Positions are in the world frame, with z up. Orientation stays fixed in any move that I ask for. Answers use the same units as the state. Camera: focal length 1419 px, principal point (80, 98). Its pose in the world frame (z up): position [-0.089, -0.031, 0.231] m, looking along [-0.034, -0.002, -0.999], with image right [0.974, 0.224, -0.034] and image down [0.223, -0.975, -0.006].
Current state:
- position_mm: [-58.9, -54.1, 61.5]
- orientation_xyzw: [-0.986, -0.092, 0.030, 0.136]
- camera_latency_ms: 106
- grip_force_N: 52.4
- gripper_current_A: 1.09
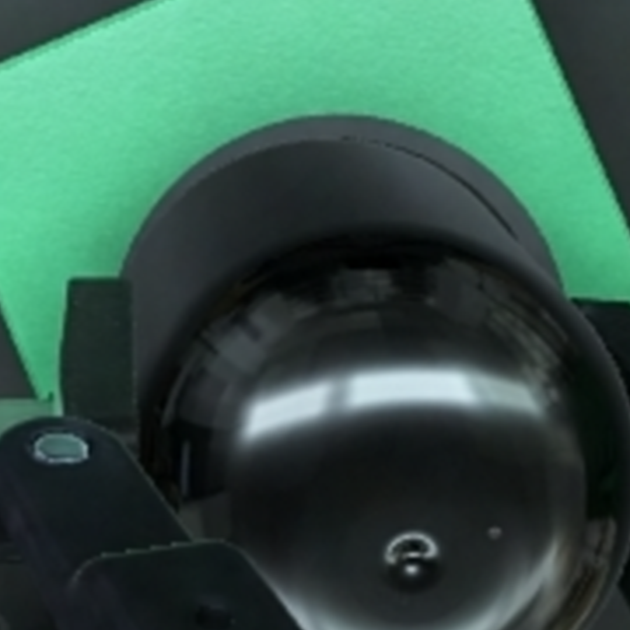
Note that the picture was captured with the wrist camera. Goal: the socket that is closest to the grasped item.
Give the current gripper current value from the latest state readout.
1.09 A

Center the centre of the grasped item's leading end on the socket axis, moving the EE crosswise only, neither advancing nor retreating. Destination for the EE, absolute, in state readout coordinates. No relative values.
[-55.6, -54.7, 61.5]
